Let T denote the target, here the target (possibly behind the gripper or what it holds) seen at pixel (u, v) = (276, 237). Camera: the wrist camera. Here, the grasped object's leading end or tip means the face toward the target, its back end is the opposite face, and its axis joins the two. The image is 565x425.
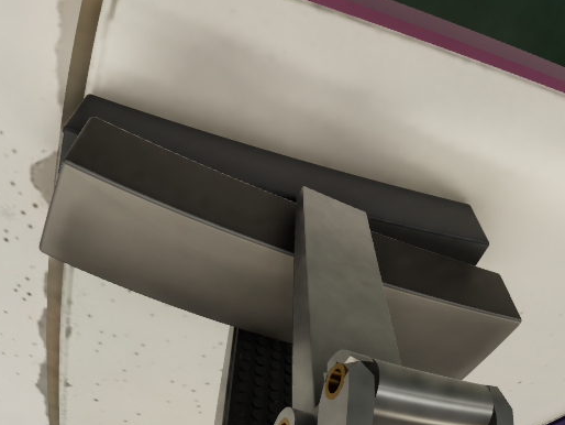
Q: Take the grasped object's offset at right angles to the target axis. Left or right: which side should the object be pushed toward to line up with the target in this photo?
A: left
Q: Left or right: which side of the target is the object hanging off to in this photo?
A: right
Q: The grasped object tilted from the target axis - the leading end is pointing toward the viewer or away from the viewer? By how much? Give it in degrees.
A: 0 degrees
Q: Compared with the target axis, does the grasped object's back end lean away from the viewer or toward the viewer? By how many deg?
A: 0 degrees
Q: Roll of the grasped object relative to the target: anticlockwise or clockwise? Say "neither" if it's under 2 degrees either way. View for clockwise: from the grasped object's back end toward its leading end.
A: clockwise
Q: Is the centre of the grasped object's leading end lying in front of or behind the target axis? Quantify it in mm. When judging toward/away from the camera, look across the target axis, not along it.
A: behind, 1.6 mm
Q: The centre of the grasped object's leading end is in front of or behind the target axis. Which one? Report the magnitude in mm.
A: behind, 1.6 mm
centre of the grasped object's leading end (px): (295, 250)
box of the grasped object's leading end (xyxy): [62, 112, 501, 333]
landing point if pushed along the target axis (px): (295, 240)
